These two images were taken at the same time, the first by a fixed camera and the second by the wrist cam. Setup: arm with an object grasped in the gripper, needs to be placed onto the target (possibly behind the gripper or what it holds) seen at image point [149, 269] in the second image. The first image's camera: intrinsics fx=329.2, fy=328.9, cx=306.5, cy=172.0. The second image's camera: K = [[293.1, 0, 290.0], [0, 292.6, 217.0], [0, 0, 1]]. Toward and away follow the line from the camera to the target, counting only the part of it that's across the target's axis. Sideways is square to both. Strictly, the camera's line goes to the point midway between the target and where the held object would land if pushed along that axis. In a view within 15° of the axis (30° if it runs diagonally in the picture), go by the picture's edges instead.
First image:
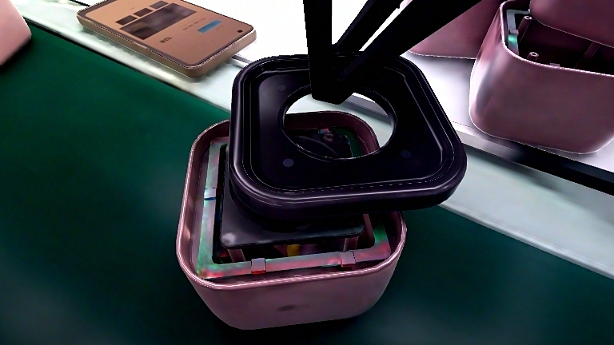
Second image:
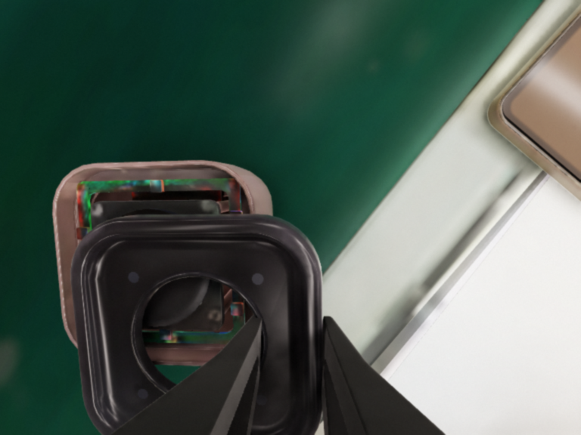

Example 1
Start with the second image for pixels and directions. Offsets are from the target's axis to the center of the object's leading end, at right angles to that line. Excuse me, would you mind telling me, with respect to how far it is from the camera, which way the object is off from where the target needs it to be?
Too near the camera

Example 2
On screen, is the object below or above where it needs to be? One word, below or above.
below

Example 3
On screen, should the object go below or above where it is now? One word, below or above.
above

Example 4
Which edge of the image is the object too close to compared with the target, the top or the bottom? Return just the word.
bottom
